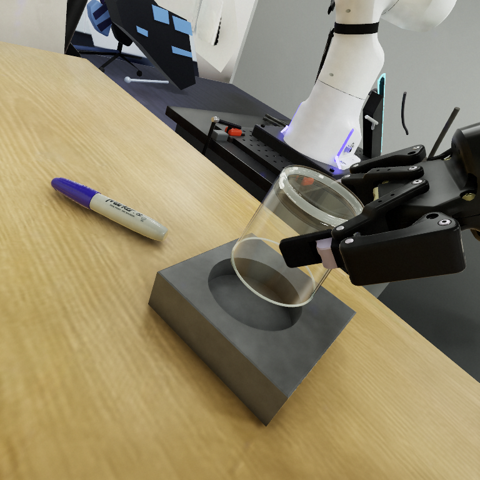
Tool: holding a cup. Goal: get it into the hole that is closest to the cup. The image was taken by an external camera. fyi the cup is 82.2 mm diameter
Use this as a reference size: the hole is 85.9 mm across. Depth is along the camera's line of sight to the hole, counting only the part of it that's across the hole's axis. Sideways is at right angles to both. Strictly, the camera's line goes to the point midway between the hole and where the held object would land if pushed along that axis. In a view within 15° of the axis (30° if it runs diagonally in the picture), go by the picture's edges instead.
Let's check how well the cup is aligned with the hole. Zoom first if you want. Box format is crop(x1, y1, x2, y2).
crop(190, 150, 440, 400)
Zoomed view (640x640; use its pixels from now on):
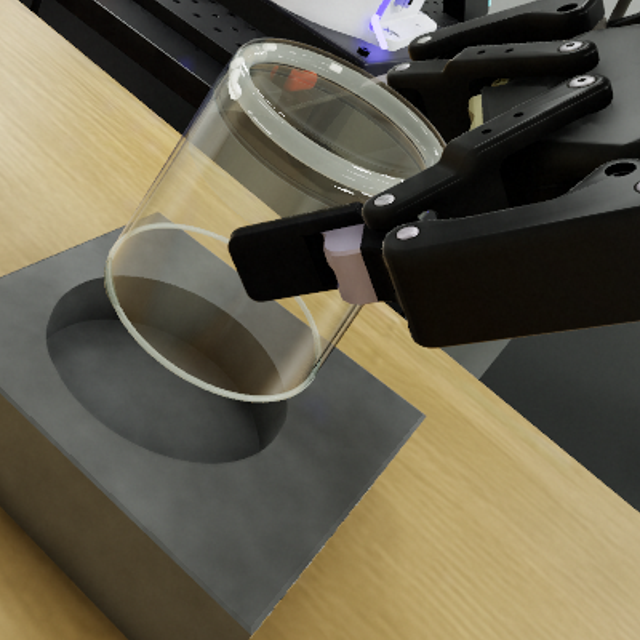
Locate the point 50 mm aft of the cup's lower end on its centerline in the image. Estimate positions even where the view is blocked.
(283, 201)
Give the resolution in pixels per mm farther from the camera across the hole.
1.9
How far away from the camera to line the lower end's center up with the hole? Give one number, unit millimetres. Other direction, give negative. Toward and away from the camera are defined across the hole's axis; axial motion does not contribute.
-19.0
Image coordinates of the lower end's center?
(213, 309)
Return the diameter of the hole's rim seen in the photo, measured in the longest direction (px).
258 px
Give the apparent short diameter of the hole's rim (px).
160 px
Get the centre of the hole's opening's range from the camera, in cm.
29.2 cm
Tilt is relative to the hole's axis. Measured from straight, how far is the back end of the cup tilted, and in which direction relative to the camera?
2°, toward the camera
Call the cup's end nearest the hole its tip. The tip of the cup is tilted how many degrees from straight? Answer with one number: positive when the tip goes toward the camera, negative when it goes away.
-2°
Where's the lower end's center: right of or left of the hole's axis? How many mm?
right, 5.1 mm
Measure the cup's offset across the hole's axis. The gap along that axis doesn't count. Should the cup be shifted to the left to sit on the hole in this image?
Yes
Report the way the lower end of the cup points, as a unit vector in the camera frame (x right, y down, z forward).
[-0.39, 0.73, 0.57]
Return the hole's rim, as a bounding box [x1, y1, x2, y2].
[46, 276, 287, 463]
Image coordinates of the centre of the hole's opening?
(169, 360)
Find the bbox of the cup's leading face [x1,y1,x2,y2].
[102, 227, 318, 404]
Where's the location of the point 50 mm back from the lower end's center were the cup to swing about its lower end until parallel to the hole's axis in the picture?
(275, 193)
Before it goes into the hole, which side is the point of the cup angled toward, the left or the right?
It's angled toward the left.
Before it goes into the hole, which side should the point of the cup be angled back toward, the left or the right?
It should be angled back toward the right.
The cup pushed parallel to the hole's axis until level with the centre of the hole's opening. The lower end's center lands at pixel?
(197, 338)
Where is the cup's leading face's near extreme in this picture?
(176, 380)
